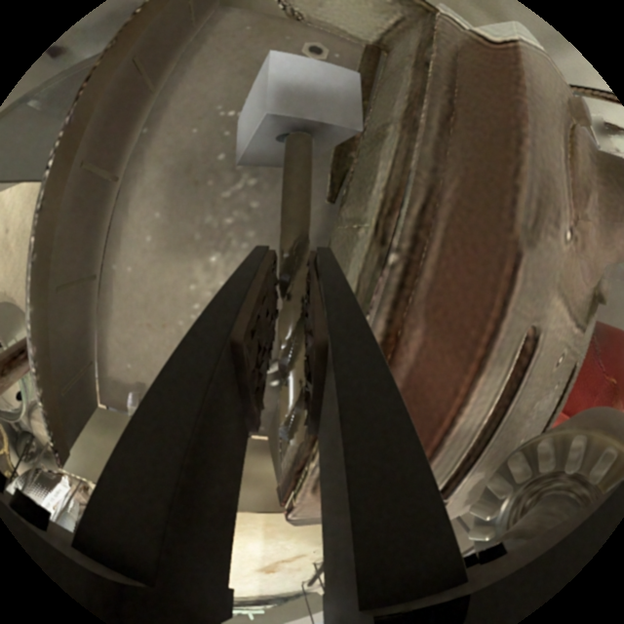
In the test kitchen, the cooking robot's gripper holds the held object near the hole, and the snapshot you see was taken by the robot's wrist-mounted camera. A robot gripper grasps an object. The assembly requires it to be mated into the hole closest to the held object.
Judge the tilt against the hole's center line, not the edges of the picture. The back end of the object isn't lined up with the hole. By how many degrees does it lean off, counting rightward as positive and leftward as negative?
-2°
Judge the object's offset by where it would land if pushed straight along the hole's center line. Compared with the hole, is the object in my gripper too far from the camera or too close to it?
It's too close to the camera.
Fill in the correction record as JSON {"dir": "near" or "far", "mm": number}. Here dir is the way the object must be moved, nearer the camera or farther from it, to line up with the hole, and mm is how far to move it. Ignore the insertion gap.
{"dir": "far", "mm": 5.4}
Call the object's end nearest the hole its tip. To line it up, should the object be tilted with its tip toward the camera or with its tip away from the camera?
Tilt it 7° with its tip toward the camera.
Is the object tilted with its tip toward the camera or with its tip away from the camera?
It's tilted 7° with its tip away from the camera.
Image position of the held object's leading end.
(299,137)
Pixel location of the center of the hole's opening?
(289,138)
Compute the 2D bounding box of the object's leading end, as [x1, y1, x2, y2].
[285, 130, 313, 144]
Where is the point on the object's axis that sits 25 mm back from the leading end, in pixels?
(296,199)
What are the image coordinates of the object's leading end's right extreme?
(313,138)
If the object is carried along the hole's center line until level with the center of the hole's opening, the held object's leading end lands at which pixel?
(299,133)
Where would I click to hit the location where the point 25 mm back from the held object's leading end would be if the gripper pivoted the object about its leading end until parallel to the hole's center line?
(299,201)
